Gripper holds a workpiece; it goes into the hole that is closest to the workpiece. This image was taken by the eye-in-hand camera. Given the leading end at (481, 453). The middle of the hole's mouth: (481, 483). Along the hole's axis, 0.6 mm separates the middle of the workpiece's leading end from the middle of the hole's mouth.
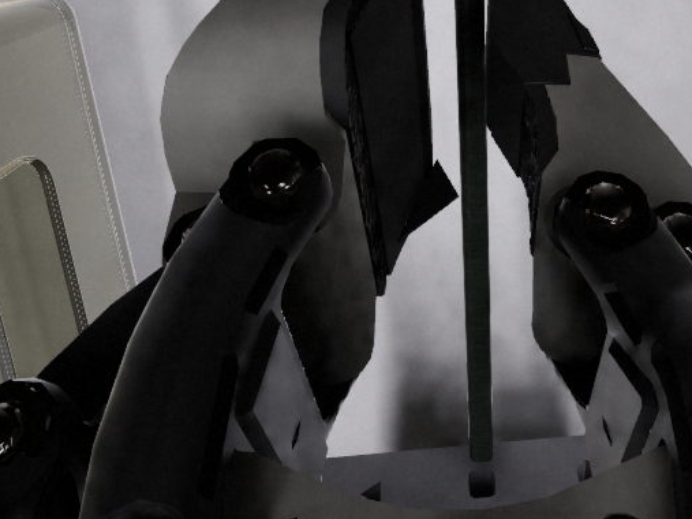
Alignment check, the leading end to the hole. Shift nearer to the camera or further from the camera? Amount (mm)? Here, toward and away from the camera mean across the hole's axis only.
Nearer, 6 mm
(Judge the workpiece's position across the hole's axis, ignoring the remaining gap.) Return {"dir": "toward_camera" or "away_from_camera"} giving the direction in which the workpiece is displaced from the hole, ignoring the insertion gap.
{"dir": "away_from_camera"}
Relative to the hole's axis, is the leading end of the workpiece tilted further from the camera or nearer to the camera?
Nearer
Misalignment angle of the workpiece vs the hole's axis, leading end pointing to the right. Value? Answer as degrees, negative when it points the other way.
-1
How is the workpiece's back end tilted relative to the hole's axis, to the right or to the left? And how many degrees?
Right, 1 degree
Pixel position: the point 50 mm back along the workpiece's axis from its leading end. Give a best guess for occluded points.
(477, 304)
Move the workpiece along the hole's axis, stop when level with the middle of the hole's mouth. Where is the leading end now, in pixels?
(481, 454)
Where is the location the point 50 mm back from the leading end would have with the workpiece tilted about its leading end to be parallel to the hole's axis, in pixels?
(475, 320)
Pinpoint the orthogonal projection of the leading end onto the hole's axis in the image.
(481, 482)
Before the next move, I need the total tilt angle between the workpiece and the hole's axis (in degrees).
4 degrees
